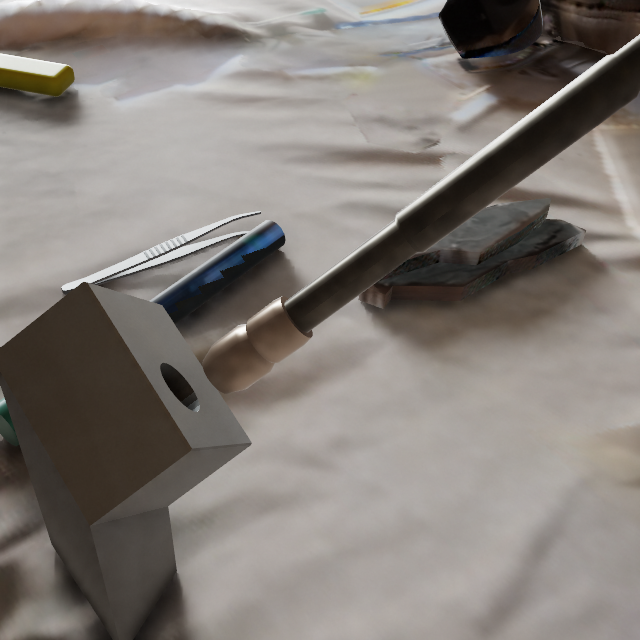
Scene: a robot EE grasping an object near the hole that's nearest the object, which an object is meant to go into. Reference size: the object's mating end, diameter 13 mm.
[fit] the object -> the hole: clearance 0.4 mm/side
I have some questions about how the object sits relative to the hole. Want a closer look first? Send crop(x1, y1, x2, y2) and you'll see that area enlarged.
crop(110, 190, 420, 500)
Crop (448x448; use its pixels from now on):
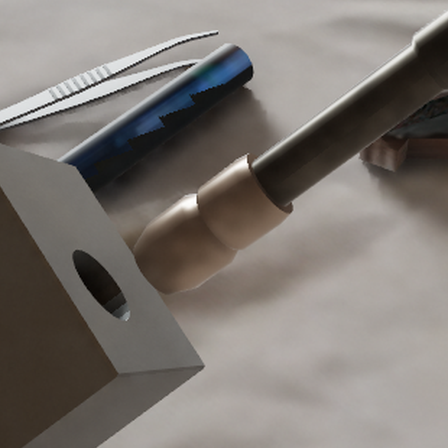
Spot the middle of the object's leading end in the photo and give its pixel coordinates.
[149, 272]
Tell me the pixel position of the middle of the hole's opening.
[101, 284]
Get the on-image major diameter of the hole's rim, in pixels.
87 px
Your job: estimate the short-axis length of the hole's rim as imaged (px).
27 px
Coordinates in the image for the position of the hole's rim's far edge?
[112, 277]
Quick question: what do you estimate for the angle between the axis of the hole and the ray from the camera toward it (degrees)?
72°
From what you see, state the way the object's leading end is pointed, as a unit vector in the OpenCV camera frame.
[-0.78, 0.57, 0.27]
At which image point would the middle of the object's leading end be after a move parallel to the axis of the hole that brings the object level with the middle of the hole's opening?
[120, 294]
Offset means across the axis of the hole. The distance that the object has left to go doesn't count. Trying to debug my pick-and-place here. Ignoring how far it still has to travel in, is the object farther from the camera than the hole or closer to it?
Farther
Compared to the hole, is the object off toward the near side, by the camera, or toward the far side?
Toward the far side, 4.5 mm.
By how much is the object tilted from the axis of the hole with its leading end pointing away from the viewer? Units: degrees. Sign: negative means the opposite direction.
8
